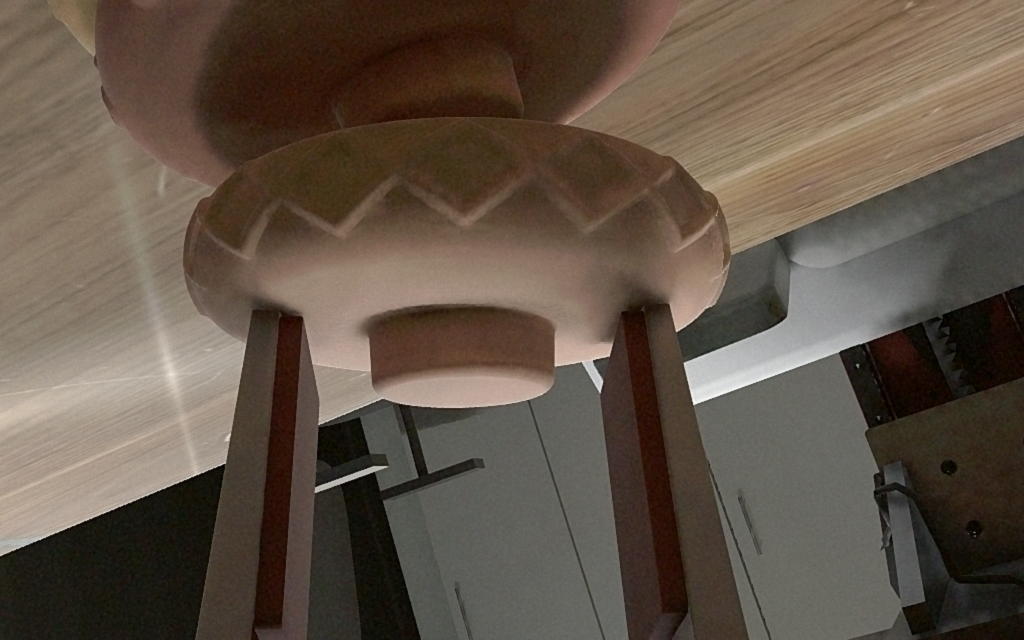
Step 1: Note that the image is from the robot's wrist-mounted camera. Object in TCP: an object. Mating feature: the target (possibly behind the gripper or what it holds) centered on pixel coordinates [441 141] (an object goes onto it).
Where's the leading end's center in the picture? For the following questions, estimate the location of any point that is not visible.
(459, 217)

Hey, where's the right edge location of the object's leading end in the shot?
(700, 203)

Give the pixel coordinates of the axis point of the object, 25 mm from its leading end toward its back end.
(463, 383)

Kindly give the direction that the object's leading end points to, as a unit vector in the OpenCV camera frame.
[-0.04, -0.97, 0.26]

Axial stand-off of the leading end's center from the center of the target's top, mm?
9.2 mm

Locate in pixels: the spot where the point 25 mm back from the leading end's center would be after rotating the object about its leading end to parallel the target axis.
(509, 376)

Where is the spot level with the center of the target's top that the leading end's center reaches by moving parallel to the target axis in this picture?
(441, 161)

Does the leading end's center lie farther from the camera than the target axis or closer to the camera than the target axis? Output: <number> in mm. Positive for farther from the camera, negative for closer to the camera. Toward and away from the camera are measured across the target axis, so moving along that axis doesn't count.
6.9

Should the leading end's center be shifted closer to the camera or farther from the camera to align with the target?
Closer

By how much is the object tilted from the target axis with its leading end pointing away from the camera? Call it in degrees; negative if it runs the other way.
2

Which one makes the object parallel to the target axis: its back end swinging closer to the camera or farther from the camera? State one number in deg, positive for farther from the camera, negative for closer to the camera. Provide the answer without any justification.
2

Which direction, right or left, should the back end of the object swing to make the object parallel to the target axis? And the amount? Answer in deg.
Right, 15°

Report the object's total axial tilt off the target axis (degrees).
15°
